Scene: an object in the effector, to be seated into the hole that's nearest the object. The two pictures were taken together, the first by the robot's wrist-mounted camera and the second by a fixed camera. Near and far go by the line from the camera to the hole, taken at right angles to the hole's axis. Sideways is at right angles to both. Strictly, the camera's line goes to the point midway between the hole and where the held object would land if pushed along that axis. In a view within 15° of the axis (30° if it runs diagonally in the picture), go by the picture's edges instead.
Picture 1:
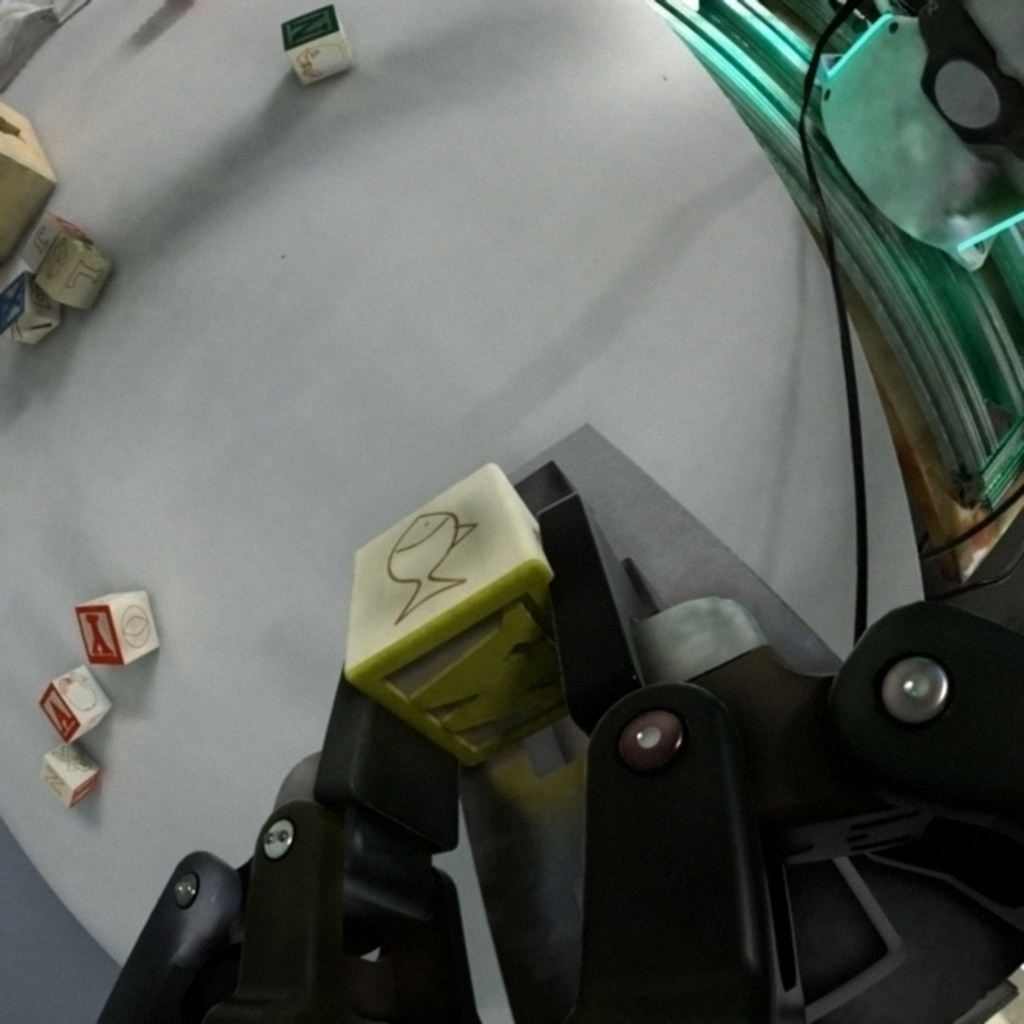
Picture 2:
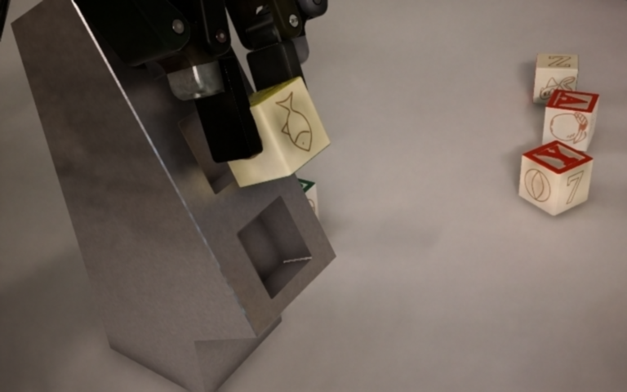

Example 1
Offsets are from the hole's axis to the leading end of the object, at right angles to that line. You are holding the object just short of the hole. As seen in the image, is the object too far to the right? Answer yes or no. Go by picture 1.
No

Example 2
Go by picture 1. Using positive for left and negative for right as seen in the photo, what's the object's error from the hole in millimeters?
+9.0 mm

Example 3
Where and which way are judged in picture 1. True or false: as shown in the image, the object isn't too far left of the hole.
False

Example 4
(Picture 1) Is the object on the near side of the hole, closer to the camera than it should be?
No

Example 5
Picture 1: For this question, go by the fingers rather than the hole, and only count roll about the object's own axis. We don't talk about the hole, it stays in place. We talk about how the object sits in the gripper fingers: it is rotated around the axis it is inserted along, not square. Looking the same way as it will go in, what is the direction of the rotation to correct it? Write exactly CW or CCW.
CW

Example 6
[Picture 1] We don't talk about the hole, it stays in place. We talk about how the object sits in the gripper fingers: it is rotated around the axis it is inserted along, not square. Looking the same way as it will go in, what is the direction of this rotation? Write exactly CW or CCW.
CCW
